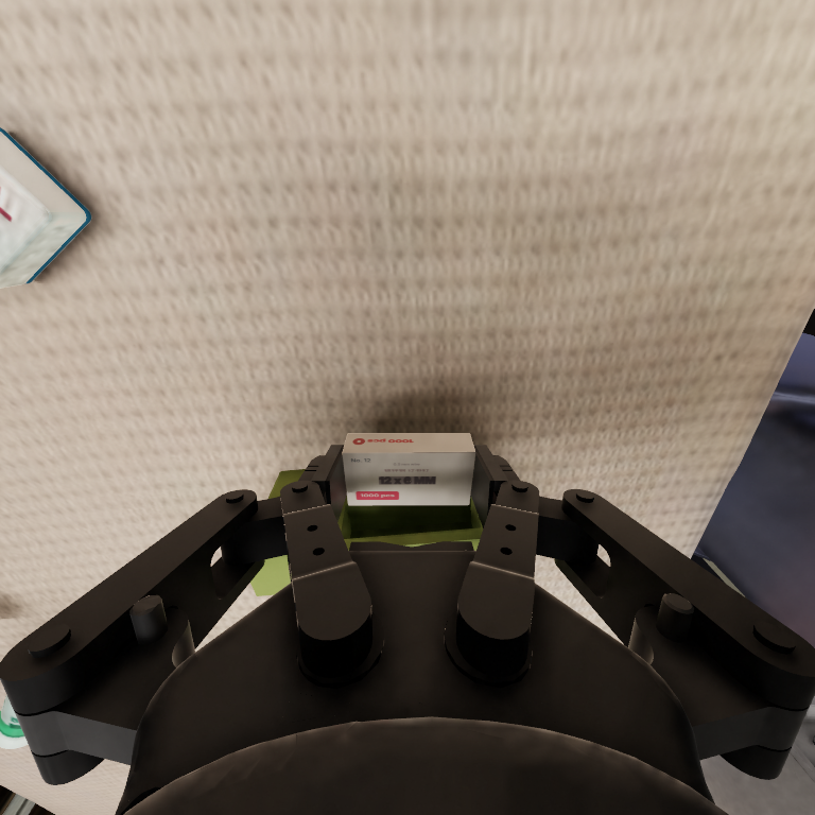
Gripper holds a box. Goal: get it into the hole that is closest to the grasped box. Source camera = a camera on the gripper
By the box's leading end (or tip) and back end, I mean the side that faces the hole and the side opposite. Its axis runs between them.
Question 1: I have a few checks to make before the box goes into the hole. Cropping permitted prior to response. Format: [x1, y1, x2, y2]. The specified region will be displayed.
[220, 300, 490, 570]
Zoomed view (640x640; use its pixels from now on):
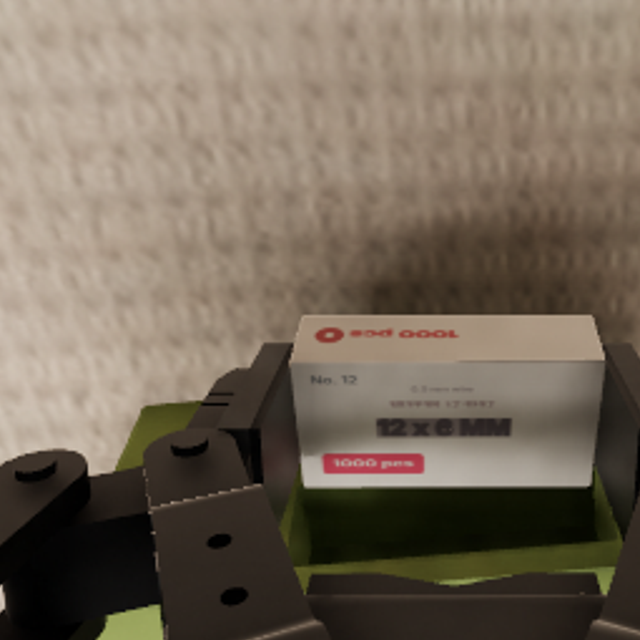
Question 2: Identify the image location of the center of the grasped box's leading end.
[446, 460]
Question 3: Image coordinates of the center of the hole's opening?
[449, 511]
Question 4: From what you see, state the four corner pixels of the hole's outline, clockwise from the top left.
[297, 485], [596, 460], [619, 540], [283, 568]
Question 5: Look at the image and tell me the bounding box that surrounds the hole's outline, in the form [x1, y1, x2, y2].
[283, 460, 619, 568]
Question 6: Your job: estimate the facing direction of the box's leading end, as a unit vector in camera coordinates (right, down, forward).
[0.00, 0.87, 0.49]
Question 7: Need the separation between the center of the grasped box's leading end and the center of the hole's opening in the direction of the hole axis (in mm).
3.2
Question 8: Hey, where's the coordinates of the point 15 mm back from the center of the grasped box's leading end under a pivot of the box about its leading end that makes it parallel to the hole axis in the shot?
[441, 401]
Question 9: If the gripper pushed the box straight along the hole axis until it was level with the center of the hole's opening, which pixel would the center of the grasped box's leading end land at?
[448, 472]
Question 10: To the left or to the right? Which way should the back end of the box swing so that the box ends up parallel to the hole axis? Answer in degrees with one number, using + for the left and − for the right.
4
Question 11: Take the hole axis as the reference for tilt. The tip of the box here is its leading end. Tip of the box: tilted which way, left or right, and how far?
4° to the left
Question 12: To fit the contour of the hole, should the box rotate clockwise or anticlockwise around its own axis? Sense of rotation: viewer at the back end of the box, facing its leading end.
Anticlockwise
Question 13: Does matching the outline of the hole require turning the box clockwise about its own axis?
No
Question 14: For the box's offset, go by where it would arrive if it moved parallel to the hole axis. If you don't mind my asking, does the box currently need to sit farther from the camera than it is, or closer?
closer
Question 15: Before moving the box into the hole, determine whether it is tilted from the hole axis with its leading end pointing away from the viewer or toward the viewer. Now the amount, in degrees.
1 degree away
